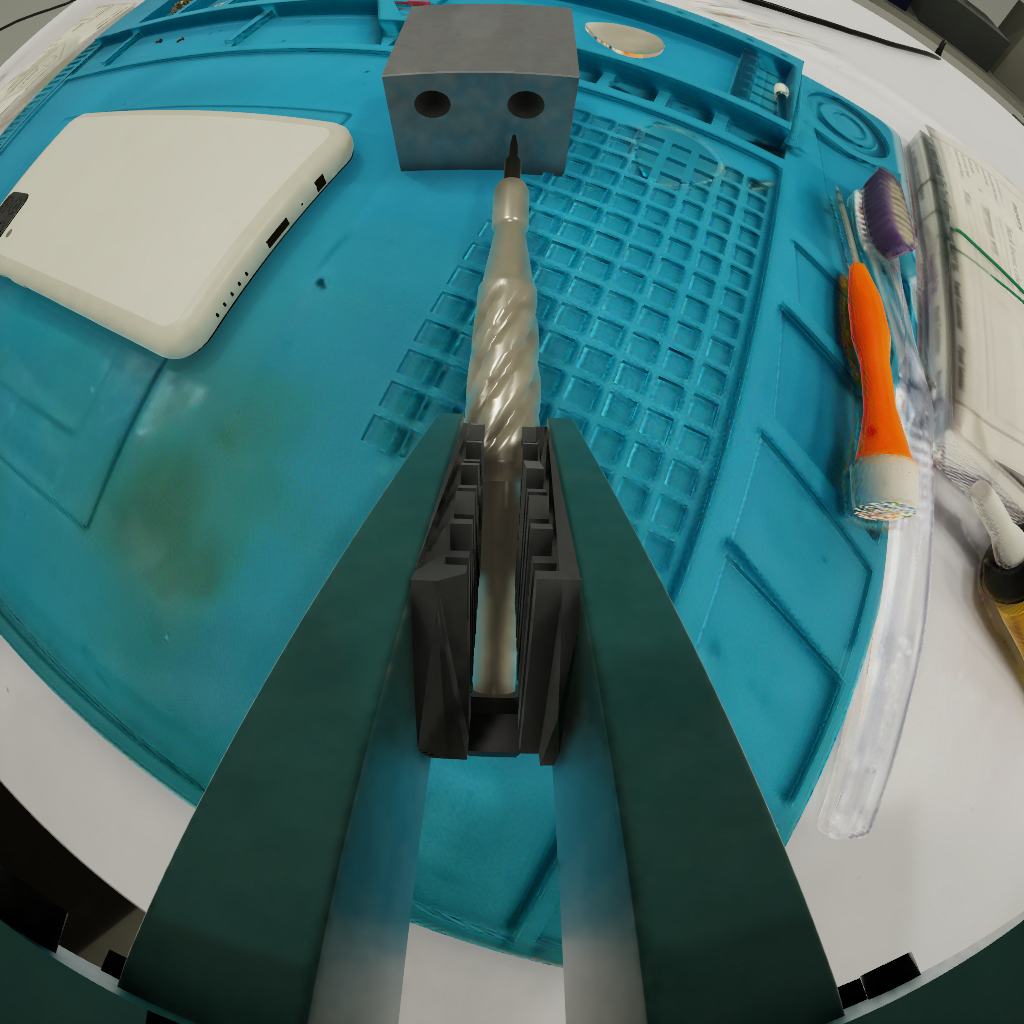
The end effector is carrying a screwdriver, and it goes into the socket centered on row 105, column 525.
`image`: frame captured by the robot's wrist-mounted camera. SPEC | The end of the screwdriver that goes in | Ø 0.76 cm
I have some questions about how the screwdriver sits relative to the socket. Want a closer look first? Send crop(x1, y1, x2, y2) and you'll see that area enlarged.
crop(430, 60, 590, 220)
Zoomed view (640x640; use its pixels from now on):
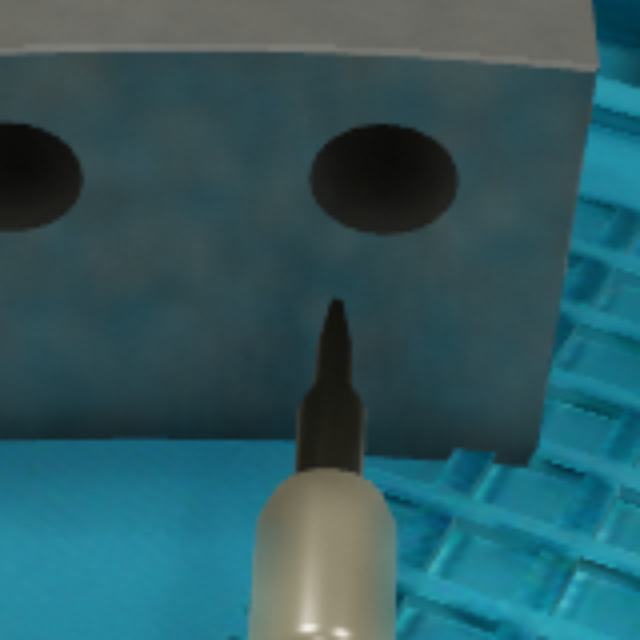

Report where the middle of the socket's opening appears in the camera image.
(383, 180)

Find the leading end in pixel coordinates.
(336, 302)

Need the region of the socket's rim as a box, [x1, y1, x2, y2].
[309, 124, 458, 234]

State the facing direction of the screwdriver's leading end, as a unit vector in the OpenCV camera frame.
[0.03, -0.99, 0.11]

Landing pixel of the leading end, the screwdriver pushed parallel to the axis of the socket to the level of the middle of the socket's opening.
(338, 274)

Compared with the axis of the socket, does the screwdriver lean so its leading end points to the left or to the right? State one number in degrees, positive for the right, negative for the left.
0

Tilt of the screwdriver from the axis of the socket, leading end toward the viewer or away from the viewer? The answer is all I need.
toward

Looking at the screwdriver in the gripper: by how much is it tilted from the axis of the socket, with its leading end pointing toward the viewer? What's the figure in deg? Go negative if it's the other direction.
3

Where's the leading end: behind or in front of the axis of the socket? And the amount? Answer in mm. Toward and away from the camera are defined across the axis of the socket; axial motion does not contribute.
7.6 mm behind

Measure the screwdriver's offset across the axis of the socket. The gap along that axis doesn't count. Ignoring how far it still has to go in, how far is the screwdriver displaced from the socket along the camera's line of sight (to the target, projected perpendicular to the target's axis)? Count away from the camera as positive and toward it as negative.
+7.6 mm

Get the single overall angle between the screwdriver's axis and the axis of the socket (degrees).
3
